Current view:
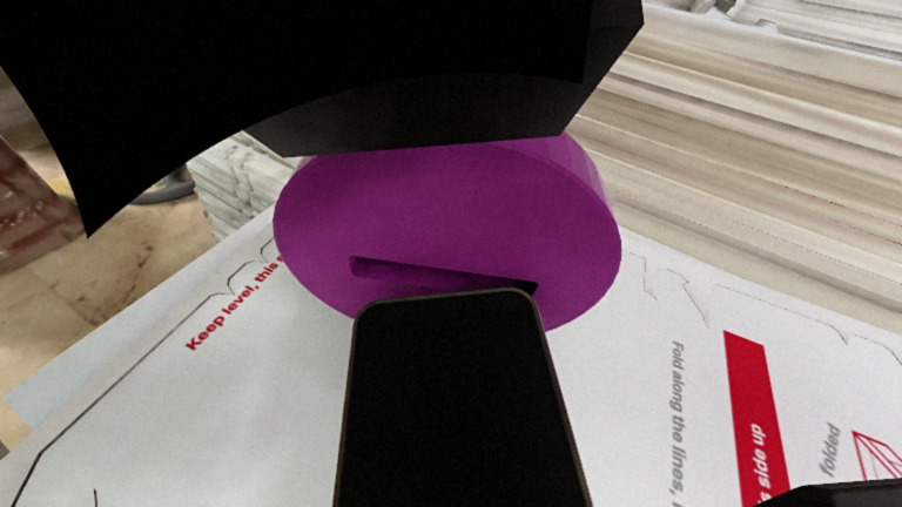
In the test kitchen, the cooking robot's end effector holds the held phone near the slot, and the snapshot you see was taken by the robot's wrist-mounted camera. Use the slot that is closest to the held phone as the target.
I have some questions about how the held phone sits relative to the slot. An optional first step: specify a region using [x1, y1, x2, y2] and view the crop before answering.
[250, 167, 590, 507]
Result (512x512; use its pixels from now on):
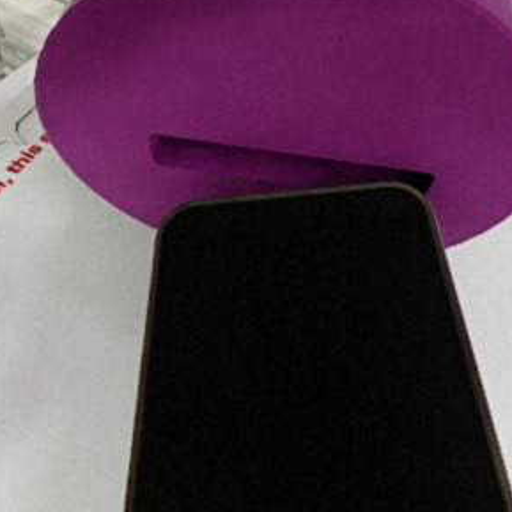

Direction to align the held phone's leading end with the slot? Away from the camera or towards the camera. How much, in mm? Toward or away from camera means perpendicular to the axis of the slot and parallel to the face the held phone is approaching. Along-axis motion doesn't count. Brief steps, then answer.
Leading end at (292, 195), slot at (291, 169)
Gap along the axis ≈ 6.4 mm
Pushed straight in, it lands at (294, 178)
Its miss has a component of 8.2 px away from the camera
Scale that way ≈ 1.76 px/mm
Offset = 8.2 / 1.76 = 4.7 mm
=> towards, 4.7 mm

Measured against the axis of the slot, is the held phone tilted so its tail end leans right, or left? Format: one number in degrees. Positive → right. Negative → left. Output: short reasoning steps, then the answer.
Leading end at (292, 195)
50 mm back along its center line: (307, 373)
If it were straight, that would be at (272, 374)
The difference has a component of 34.3 px right
At about 4.14 px/mm, that's 34.3 / 4.14 = 8.3 mm
Its tail end leans asin(8.3 / 50) = 10° that way, so its leading end points left
=> 10

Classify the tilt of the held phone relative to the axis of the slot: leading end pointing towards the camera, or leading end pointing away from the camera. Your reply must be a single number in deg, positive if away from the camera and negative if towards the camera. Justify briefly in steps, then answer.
If it were straight, the held phone would be seen about 60° from end-on
It's seen about 59° from end-on
Its tail end leans 60 - 59 = 1° towards the camera, so its leading end points away from the camera
=> 1

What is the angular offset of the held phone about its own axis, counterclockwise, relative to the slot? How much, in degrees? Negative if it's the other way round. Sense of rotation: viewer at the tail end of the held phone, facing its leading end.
10

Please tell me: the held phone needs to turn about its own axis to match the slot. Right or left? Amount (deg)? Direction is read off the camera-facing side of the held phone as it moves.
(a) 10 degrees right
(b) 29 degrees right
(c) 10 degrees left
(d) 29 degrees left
a
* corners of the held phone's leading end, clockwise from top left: (178, 197), (403, 176), (400, 194), (187, 214)
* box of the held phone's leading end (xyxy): [178, 176, 403, 214]
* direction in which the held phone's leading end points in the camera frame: [-0.08, -0.78, 0.62]
